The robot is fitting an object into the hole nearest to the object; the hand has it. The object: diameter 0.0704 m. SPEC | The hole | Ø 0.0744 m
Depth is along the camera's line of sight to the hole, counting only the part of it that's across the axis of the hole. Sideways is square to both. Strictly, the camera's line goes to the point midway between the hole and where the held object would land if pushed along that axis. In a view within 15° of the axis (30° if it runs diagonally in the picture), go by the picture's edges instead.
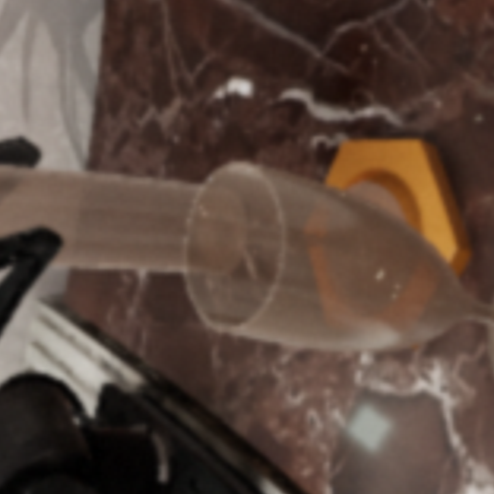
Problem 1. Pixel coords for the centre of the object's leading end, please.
[366, 248]
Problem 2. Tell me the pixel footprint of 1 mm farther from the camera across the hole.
1.3
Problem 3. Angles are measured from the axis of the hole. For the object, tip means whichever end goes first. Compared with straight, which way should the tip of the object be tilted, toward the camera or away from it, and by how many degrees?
Away from the camera, 2°
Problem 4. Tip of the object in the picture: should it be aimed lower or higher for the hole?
lower
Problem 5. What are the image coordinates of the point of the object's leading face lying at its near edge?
[410, 263]
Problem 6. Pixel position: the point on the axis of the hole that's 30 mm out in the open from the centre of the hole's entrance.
[339, 226]
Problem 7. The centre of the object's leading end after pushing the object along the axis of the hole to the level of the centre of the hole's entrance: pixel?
[372, 250]
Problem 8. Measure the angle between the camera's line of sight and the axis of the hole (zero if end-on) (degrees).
42
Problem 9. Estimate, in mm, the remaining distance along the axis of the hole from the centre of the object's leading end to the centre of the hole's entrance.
Can't tell exactly at this size: roughly 0 to 35 mm. A closer look would help.
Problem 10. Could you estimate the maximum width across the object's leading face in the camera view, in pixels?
133
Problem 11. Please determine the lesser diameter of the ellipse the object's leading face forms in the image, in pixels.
85
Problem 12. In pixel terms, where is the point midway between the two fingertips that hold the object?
[40, 190]
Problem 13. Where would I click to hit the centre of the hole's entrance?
[373, 236]
